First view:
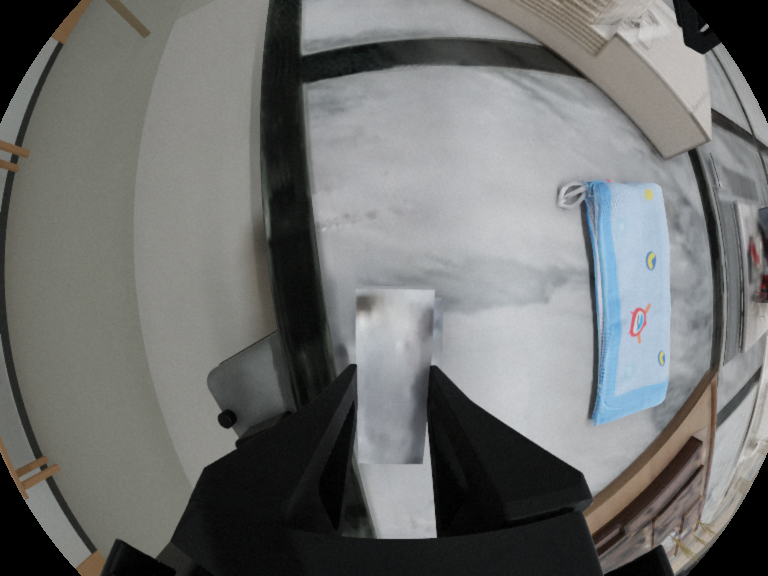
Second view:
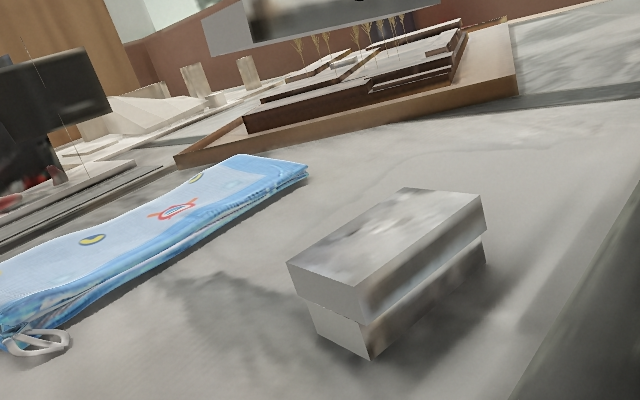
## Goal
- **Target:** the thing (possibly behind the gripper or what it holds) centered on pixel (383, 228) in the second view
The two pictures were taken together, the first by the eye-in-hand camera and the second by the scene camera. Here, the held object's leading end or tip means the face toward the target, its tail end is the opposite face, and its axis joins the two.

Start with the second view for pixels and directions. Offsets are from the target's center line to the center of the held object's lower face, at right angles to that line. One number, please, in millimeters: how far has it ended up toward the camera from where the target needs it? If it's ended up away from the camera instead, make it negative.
+17 mm
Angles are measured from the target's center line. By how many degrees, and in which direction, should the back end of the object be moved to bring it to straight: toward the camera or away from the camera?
3.0°, toward the camera
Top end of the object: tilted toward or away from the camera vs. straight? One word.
away
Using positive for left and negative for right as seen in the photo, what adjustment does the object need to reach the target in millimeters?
+2 mm
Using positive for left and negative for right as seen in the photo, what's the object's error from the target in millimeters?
-2 mm
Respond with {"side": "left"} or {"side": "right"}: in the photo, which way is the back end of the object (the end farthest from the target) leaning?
{"side": "right"}
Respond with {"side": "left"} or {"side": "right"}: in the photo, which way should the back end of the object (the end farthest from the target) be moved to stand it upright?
{"side": "left"}
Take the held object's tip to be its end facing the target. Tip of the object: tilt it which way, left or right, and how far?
4.0° to the right
